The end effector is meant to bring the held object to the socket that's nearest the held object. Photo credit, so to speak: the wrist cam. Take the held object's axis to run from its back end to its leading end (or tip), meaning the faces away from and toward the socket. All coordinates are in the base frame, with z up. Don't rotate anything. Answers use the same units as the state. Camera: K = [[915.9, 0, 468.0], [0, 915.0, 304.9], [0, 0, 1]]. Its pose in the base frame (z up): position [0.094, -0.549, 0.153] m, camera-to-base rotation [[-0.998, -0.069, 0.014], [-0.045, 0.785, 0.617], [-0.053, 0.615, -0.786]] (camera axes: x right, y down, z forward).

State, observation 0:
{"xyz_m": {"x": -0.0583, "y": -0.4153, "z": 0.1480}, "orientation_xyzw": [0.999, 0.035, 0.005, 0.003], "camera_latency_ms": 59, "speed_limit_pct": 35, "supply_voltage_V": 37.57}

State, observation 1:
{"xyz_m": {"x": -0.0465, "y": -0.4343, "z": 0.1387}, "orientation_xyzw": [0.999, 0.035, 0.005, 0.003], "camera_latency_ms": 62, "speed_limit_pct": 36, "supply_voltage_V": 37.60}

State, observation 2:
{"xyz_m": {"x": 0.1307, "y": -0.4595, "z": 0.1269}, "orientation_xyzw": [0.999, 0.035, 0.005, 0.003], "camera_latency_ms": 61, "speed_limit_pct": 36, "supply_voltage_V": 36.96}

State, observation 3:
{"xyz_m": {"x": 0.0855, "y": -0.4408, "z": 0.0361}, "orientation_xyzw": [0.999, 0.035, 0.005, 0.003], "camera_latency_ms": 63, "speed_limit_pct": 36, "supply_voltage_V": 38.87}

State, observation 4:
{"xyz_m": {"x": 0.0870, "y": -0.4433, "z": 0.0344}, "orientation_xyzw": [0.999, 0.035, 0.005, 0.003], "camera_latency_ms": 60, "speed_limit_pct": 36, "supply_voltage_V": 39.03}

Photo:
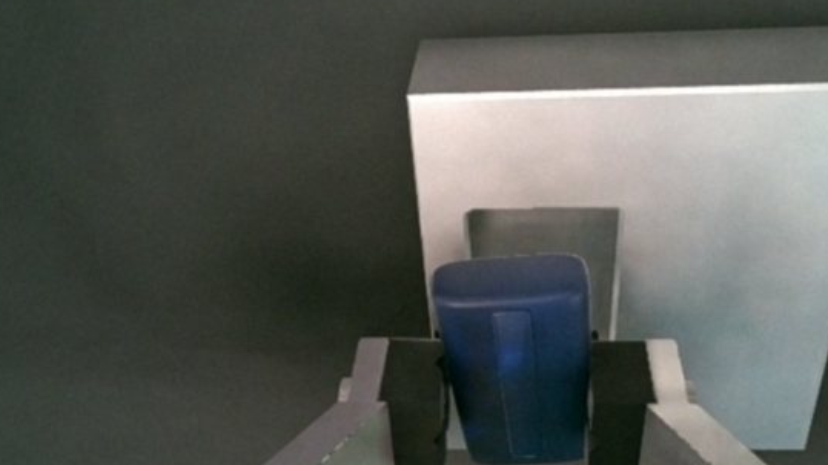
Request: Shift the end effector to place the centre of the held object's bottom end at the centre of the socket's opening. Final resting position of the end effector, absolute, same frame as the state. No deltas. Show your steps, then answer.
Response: Now at {"x": 0.0870, "y": -0.4433, "z": 0.0344}
Move by {"x": -0.0041, "y": -0.0044, "z": -0.0054}
x: 0.0870 - 0.0041 = 0.0829
y: -0.4433 - 0.0044 = -0.4477
z: 0.0344 - 0.0054 = 0.0290
Final answer: {"x": 0.0829, "y": -0.4477, "z": 0.0290}
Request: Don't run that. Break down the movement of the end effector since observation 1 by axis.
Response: {"x": 0.1335, "y": -0.0090, "z": -0.1043}
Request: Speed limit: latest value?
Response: 36%
